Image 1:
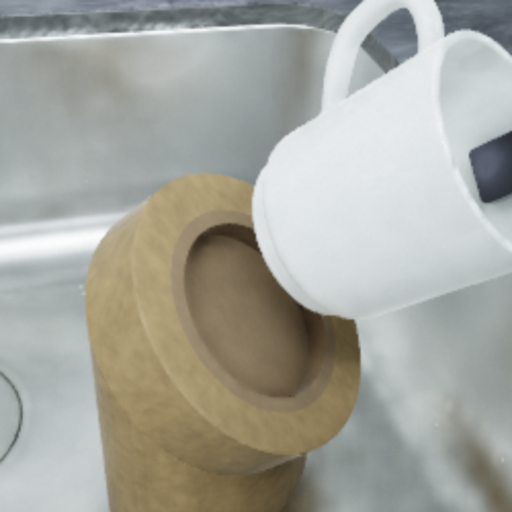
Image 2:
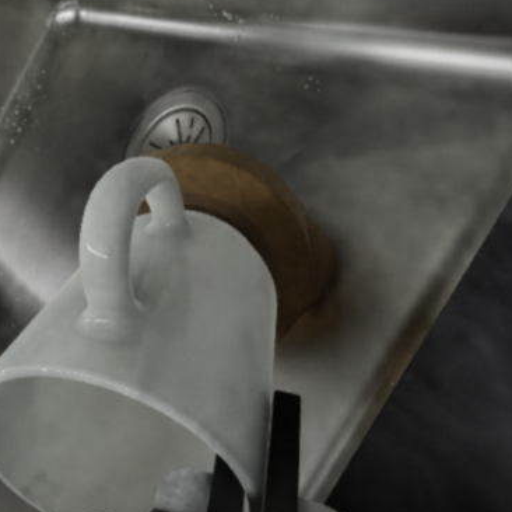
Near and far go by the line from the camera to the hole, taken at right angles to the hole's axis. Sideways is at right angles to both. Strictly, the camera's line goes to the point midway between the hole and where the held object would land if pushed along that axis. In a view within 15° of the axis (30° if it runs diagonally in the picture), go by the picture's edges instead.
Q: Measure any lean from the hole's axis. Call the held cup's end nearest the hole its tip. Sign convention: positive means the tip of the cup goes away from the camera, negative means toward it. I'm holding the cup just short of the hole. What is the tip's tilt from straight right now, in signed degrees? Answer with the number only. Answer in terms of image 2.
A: -6
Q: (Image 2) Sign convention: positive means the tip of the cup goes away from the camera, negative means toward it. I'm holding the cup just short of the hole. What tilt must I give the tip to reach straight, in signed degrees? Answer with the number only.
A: 6
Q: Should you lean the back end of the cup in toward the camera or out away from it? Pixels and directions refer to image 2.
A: toward
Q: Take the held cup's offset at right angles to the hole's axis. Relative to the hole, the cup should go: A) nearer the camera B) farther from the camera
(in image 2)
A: B
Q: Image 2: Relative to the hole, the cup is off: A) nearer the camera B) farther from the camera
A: A
